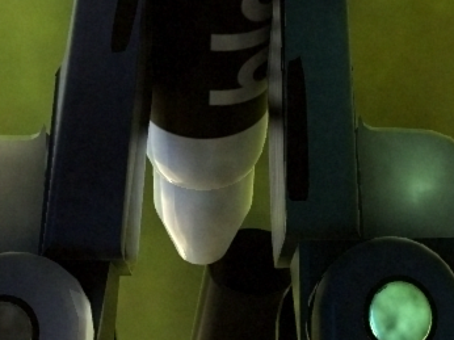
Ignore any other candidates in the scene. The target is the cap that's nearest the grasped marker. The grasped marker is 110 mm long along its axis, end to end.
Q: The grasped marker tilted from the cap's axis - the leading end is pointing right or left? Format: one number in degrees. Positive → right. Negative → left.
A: 2
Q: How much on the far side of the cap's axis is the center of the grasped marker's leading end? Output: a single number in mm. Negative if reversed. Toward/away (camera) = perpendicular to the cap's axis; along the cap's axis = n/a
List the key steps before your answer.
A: Leading end at (202, 242), cap at (254, 261)
Gap along the axis ≈ 5.1 mm
Pushed straight in, it lands at (200, 269)
Its miss has a component of 12.9 px closer to the camera
Scale that way ≈ 4.64 px/mm
Offset = 12.9 / 4.64 = 2.8 mm
Answer: -2.8
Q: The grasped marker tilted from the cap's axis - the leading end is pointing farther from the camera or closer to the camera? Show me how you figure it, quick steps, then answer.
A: Leading end at (202, 242)
30 mm back along its center line: (206, 86)
If it were straight, that would be at (218, 71)
The difference has a component of 15.0 px closer to the camera
At about 3.61 px/mm, that's 15.0 / 3.61 = 4.2 mm
Its back end leans asin(4.2 / 30) = 8° that way, so its leading end points farther from the camera
Answer: farther
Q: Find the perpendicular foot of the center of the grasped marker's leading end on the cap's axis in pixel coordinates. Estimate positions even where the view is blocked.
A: (257, 235)
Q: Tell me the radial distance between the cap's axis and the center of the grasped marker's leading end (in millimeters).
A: 8.8 mm
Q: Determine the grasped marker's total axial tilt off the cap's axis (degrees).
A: 8 deg
